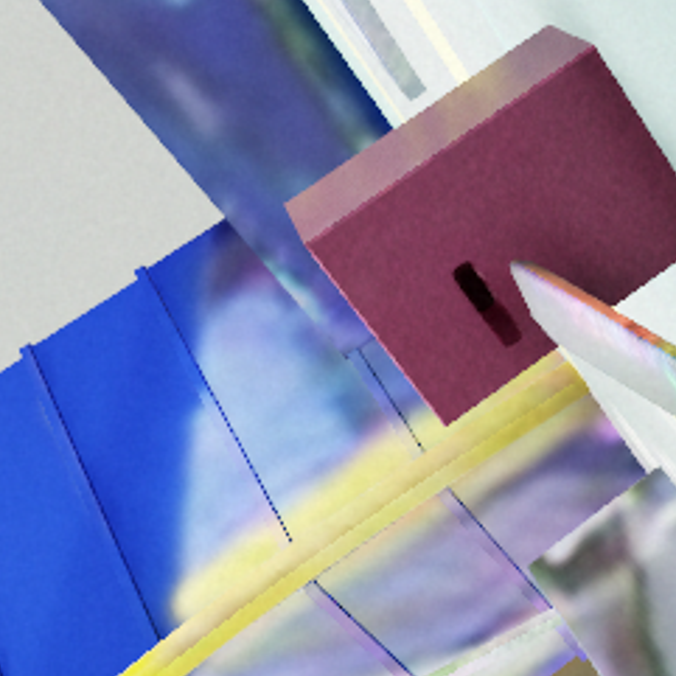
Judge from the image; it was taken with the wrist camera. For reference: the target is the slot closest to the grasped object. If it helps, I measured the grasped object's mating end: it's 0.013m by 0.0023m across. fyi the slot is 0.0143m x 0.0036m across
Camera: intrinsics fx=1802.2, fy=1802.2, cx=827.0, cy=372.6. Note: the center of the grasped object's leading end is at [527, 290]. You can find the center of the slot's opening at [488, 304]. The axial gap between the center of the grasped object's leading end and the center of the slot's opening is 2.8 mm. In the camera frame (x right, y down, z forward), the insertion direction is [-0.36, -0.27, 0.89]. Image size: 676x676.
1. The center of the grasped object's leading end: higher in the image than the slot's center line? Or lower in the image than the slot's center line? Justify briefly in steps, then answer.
Leading end at [527, 290], slot at [488, 304]
Gap along the axis ≈ 2.8 mm
Pushed straight in, it lands at [522, 286]
Its miss has a component of 15.3 px up in the image
Scale that way ≈ 6.78 px/mm
Offset = 15.3 / 6.78 = 2.3 mm
Answer: Higher
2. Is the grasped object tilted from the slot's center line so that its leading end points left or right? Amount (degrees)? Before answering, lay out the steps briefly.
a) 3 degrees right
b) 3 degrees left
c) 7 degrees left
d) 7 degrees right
Leading end at [527, 290]
30 mm back along its center line: [606, 338]
If it were straight, that would be at [577, 345]
The difference has a component of 29.7 px right
At about 7.69 px/mm, that's 29.7 / 7.69 = 3.9 mm
Its rear end leans asin(3.9 / 30) = 7° that way, so its leading end points left
Answer: c
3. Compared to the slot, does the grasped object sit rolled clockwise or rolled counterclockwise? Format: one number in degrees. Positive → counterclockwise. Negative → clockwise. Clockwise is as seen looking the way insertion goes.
-9
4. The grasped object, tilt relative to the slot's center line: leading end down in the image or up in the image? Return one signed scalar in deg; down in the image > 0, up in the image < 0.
1
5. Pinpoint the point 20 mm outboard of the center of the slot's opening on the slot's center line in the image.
[517, 340]
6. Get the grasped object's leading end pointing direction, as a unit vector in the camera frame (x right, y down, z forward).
[-0.48, -0.24, 0.84]
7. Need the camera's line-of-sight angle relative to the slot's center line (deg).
18
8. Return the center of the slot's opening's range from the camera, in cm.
26.2 cm
